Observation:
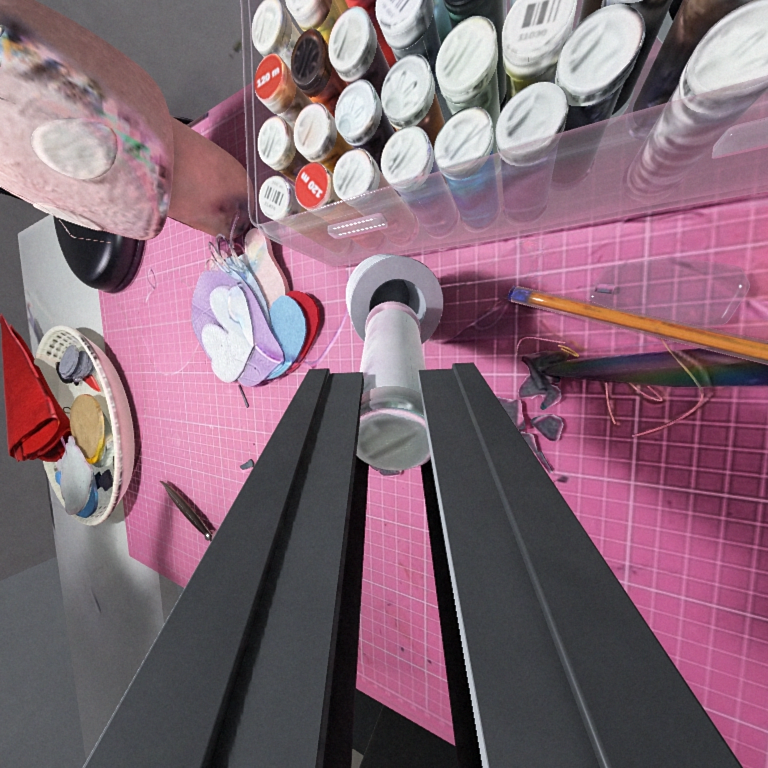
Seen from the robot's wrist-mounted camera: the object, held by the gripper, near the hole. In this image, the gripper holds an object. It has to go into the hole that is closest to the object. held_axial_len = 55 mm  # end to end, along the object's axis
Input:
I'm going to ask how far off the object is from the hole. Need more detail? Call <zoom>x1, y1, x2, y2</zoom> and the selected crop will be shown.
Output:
<zoom>330, 220, 570, 460</zoom>
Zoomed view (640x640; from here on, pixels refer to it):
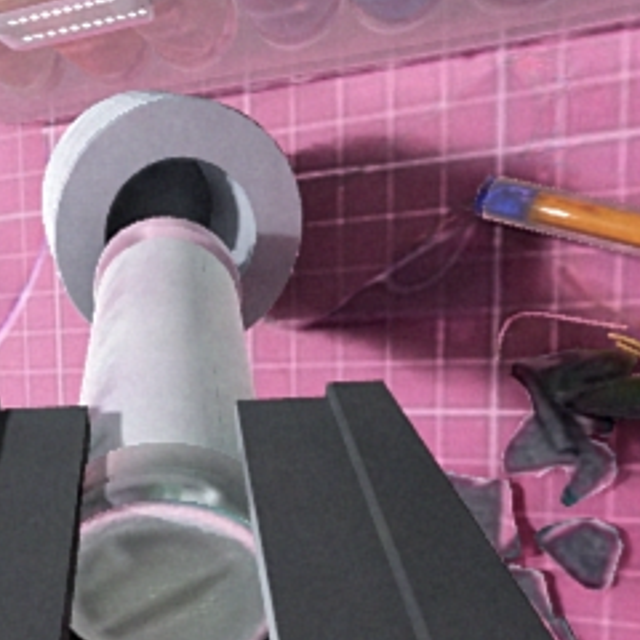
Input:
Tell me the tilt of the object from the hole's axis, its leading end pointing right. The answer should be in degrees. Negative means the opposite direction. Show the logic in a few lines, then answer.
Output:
Leading end at (167, 285)
50 mm back along its center line: (162, 531)
If it were straight, that would be at (295, 455)
The difference has a component of 123.5 px left
At about 12.15 px/mm, that's 123.5 / 12.15 = 10.2 mm
Its back end leans asin(10.2 / 50) = 12° that way, so its leading end points right
Final answer: 12
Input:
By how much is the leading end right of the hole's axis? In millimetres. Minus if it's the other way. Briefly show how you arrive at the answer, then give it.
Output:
Leading end at (167, 285), hole at (181, 238)
Gap along the axis ≈ 4.5 mm
Pushed straight in, it lands at (161, 276)
Its miss has a component of 19.3 px left
Scale that way ≈ 6.92 px/mm
Offset = 19.3 / 6.92 = 2.8 mm
Final answer: -2.8
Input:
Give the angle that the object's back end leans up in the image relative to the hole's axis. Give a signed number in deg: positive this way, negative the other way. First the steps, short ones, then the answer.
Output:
Leading end at (167, 285)
50 mm back along its center line: (162, 531)
If it were straight, that would be at (295, 455)
The difference has a component of 74.6 px down in the image
At about 10.72 px/mm, that's 74.6 / 10.72 = 7.0 mm
Its back end leans asin(7.0 / 50) = 8° that way, so its leading end points up in the image
Final answer: -8
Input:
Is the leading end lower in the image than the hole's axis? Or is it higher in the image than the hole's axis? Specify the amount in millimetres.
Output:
Lower, 5.4 mm
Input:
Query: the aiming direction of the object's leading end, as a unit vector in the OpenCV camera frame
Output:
[0.03, -0.57, 0.82]
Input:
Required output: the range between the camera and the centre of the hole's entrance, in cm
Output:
10.7 cm
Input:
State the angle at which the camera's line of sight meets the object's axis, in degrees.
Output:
23°
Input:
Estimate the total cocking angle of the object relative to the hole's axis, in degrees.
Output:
14°
